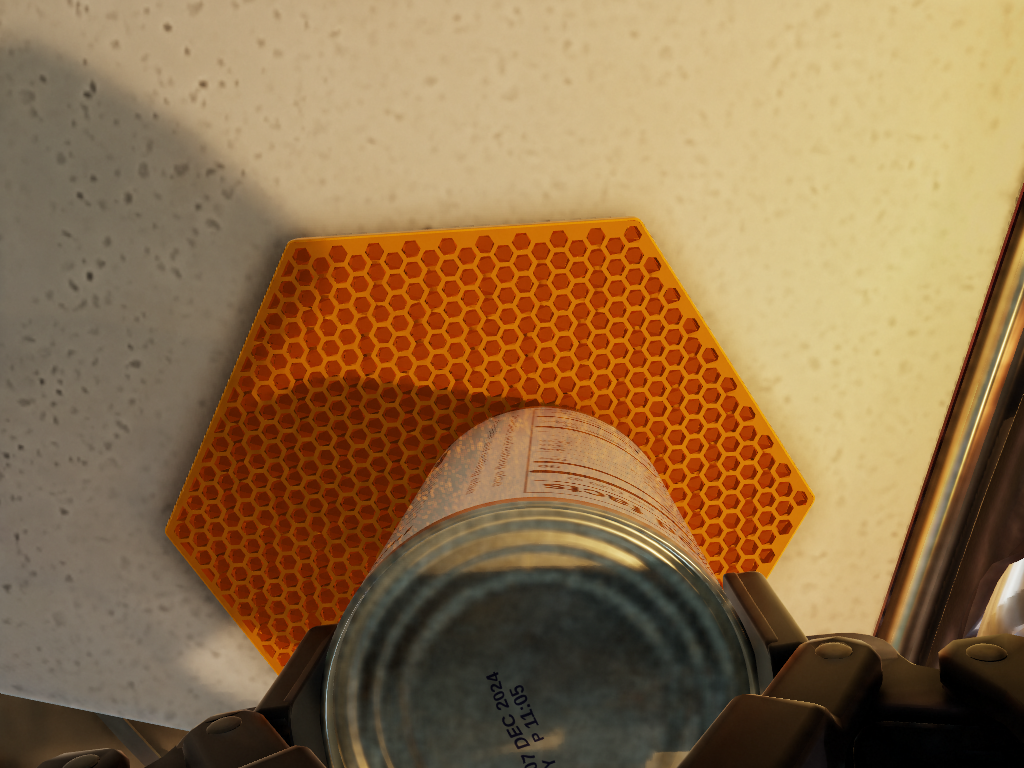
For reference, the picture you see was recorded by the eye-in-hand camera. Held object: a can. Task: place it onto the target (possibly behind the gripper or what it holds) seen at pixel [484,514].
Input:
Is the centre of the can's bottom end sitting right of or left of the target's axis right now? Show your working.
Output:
Leading end at x=543, y=533, target at x=484, y=514
Gap along the axis ≈ 9.4 mm
Pushed straight on, it lands at x=543, y=520
Its miss has a component of 59.2 px right
Scale that way ≈ 3.38 px/mm
Offset = 59.2 / 3.38 = 17.5 mm
=> right
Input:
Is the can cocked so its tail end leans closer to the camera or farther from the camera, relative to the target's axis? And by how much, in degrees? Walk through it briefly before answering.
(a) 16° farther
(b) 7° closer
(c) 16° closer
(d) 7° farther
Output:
Leading end at x=543, y=533
50 mm back along its center line: x=542, y=592
If it were straight, that would be at x=543, y=617
The difference has a component of 23.9 px closer to the camera
At about 3.95 px/mm, that's 23.9 / 3.95 = 6.1 mm
Its tail end leans asin(6.1 / 50) = 7° that way, so its leading end points farther from the camera
=> b
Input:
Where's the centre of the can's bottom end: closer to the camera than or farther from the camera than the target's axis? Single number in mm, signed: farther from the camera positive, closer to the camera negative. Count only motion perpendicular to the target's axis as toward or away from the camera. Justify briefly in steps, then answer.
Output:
Leading end at x=543, y=533, target at x=484, y=514
Gap along the axis ≈ 9.4 mm
Pushed straight on, it lands at x=543, y=520
Its miss has a component of 1.8 px farther from the camera
Scale that way ≈ 3.17 px/mm
Offset = 1.8 / 3.17 = 0.6 mm
=> 0.6
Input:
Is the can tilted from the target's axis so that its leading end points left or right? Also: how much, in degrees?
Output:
1° right
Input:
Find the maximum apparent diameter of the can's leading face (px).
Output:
258
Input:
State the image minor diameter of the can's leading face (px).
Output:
250
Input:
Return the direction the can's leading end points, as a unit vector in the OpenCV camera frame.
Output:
[0.04, -0.11, 0.99]
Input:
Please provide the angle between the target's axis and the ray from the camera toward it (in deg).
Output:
22
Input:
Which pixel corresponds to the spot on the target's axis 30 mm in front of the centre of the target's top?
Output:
x=477, y=556
